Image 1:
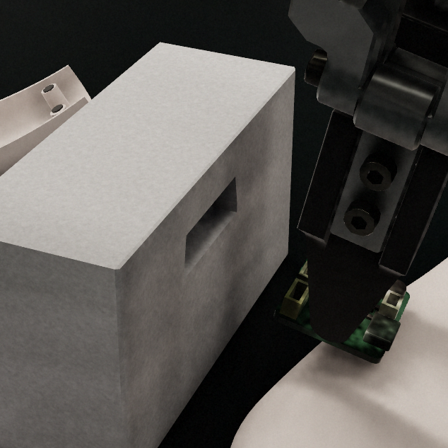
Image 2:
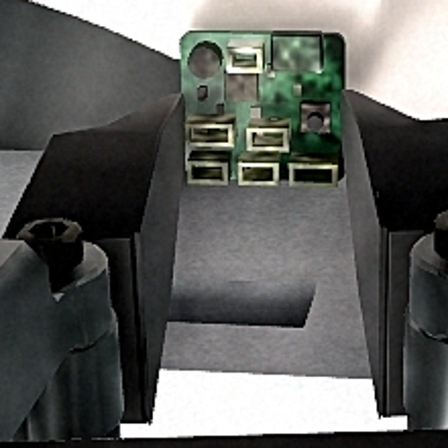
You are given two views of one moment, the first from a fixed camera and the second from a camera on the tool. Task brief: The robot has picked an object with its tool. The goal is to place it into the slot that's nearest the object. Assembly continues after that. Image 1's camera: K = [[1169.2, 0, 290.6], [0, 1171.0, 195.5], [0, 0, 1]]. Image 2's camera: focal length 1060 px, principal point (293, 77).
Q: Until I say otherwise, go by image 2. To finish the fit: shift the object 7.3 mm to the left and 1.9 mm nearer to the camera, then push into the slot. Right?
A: Not yet. Tilt the object's back end 13 deg nearer to the camera, pivoting on its leading end. Then make that move, and push it straight in.

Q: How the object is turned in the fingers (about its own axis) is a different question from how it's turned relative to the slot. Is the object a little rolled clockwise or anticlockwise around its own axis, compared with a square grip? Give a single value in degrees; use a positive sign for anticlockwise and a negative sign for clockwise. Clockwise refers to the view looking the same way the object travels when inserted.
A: -7
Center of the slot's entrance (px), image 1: (211, 224)
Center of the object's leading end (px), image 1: (294, 275)
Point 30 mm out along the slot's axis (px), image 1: (346, 255)
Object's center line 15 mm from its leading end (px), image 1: (362, 305)
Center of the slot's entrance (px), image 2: (224, 301)
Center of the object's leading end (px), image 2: (264, 183)
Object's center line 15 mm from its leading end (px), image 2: (261, 89)
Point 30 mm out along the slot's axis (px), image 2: (212, 147)
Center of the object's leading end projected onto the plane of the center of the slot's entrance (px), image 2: (269, 289)
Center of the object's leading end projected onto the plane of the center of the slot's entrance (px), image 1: (198, 253)

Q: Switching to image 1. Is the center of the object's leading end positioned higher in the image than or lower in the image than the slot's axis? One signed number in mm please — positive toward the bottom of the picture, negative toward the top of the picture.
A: 6.5

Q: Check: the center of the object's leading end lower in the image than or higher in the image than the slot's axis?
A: Lower
